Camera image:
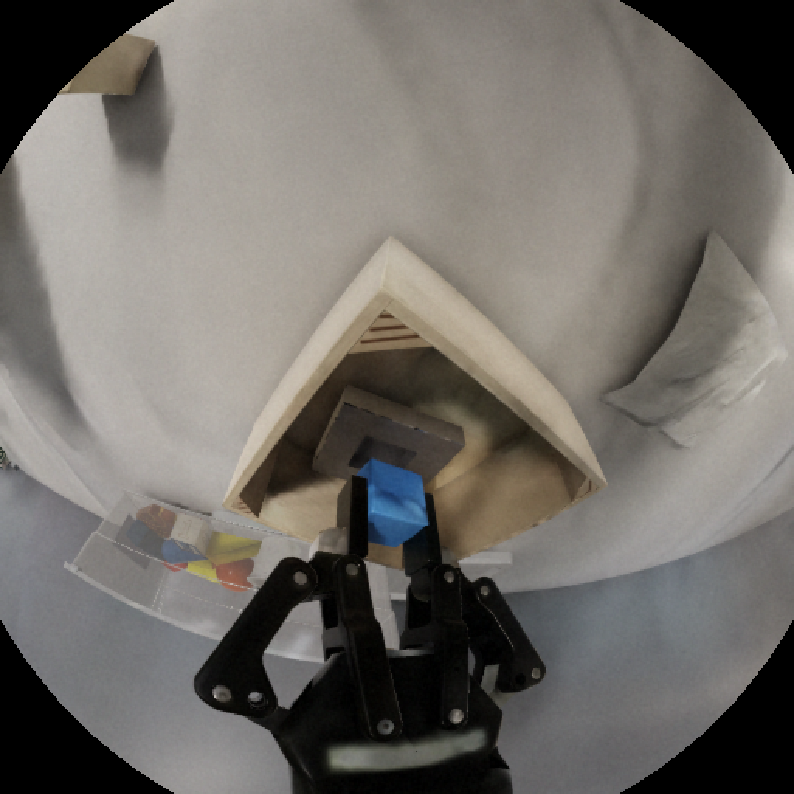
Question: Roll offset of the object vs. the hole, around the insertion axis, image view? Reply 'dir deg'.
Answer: cw 7
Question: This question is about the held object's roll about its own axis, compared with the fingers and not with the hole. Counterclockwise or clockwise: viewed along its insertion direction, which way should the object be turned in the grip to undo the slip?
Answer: It should be turned counterclockwise in the grip.
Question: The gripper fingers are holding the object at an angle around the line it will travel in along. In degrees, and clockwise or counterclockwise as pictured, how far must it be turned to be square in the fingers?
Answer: 7 degrees, counterclockwise
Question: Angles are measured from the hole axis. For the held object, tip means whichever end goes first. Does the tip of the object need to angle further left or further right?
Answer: Further right
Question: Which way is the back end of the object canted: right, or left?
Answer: It's canted right.
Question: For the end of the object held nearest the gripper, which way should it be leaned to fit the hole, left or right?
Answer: left
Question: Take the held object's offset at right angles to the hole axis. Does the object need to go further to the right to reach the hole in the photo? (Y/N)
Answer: N
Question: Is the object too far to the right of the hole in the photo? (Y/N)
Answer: Y
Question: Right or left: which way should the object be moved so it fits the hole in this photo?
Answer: left
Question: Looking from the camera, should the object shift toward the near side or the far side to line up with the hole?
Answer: Far side
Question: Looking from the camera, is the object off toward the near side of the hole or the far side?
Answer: Near side
